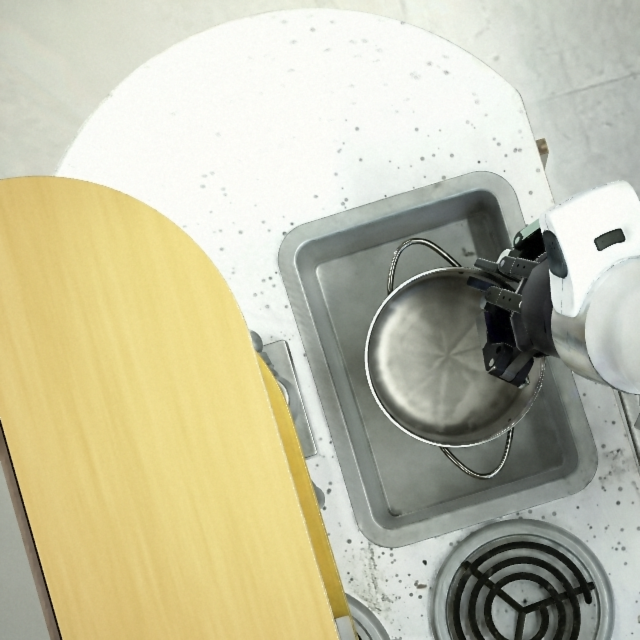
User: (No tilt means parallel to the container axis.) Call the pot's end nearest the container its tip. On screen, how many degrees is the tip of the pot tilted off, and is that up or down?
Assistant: 6°, up

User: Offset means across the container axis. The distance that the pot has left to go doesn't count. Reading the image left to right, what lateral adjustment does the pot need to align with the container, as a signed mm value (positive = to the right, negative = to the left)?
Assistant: -8.8 mm

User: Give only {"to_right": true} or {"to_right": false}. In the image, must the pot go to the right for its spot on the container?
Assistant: {"to_right": false}

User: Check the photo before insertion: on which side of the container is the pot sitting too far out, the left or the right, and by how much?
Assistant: The right, 8.8 mm

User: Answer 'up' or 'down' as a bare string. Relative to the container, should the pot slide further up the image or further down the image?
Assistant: up

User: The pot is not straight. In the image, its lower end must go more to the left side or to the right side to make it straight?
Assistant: right

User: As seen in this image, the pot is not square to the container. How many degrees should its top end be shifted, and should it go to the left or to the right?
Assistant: 5 degrees, to the left
